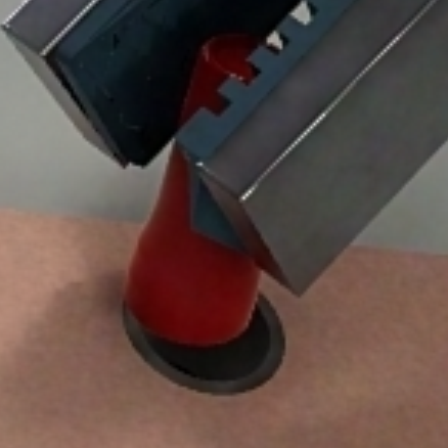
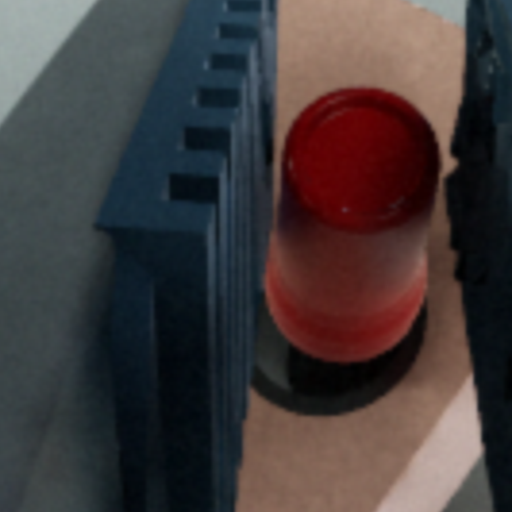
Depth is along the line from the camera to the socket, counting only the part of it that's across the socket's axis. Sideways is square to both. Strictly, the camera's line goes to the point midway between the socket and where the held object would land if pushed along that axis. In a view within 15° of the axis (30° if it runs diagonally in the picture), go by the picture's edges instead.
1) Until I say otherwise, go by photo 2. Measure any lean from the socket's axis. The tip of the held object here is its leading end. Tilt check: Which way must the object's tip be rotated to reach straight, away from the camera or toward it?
The tip must be rotated 9° toward the camera.
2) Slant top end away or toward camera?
away
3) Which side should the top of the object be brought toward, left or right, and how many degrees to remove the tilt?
Left, 9°
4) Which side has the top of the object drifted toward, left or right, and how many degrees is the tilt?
Right, 9°
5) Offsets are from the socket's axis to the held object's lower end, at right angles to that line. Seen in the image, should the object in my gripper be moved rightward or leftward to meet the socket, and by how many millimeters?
Leftward, 3 mm
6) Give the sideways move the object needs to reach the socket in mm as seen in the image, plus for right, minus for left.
-3 mm
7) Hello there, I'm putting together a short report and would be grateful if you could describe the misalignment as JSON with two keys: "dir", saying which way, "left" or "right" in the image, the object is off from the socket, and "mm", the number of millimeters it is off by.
{"dir": "right", "mm": 3}
